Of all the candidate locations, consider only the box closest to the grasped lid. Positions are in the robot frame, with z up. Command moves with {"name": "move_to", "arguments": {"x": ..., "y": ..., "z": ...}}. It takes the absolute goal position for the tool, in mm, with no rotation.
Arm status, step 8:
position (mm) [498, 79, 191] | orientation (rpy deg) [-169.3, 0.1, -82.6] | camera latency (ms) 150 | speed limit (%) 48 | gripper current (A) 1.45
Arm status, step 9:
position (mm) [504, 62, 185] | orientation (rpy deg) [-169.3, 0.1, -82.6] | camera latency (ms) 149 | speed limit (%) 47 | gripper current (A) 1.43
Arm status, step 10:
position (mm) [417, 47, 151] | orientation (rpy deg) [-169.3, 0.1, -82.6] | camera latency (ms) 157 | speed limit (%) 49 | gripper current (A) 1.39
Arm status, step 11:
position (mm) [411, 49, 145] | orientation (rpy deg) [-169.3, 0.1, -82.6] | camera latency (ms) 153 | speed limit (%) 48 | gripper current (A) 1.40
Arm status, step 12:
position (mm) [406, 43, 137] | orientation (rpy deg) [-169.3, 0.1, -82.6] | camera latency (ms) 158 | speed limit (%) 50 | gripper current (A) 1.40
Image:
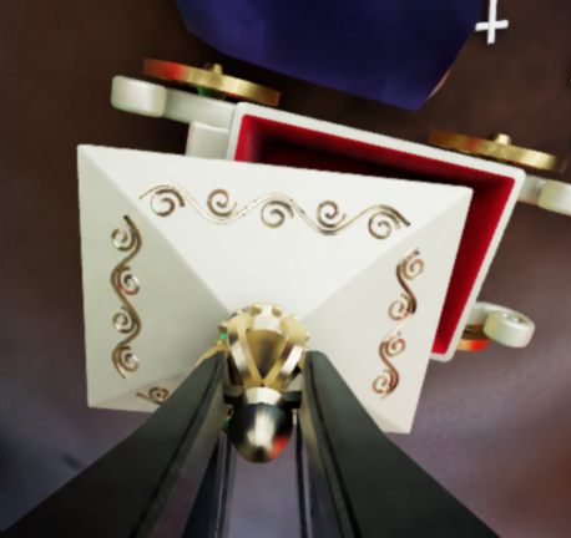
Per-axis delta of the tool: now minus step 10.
[-11, -4, -14]
